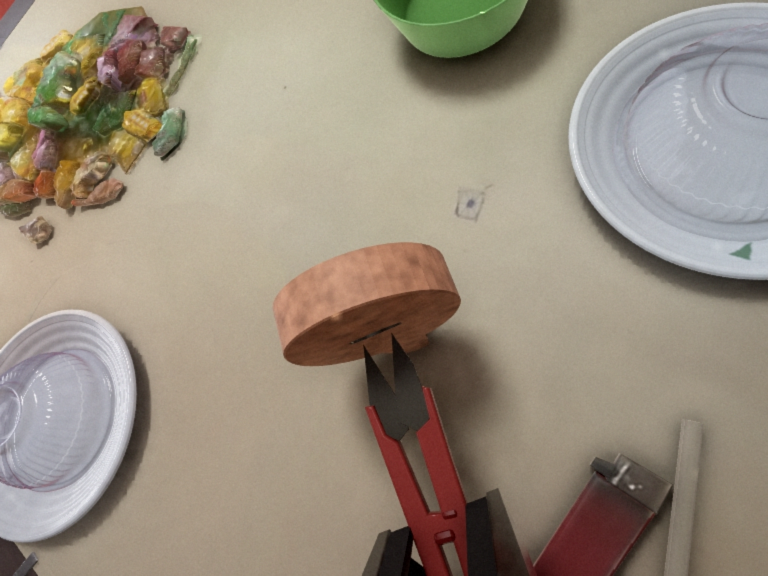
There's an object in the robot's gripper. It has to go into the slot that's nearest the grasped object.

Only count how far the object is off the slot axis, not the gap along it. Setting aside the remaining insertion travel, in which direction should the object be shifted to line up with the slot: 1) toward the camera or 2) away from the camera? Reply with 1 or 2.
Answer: 1
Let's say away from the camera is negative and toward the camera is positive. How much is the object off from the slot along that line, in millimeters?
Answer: -2.6 mm
